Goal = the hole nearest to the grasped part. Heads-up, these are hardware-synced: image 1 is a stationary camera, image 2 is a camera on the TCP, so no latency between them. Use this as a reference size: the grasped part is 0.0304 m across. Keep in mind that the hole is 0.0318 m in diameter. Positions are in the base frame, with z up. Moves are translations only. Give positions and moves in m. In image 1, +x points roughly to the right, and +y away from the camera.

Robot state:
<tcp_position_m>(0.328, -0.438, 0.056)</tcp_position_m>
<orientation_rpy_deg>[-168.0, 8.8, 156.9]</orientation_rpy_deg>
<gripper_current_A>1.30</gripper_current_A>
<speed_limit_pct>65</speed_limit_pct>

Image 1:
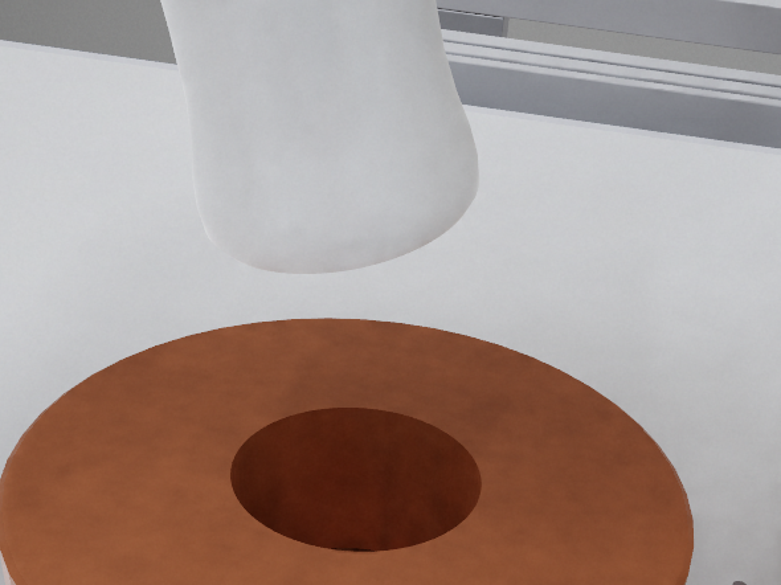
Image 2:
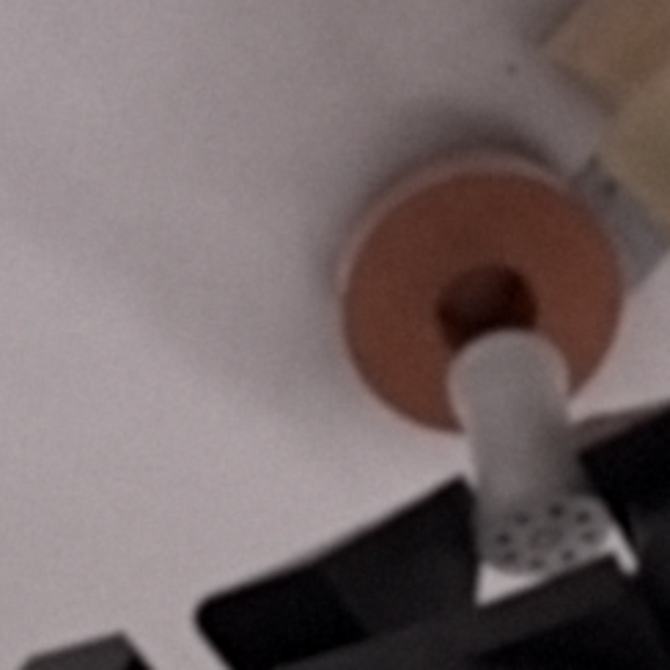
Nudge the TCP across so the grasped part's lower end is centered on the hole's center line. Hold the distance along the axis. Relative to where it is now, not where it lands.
(0.003, 0.000, 0.000)
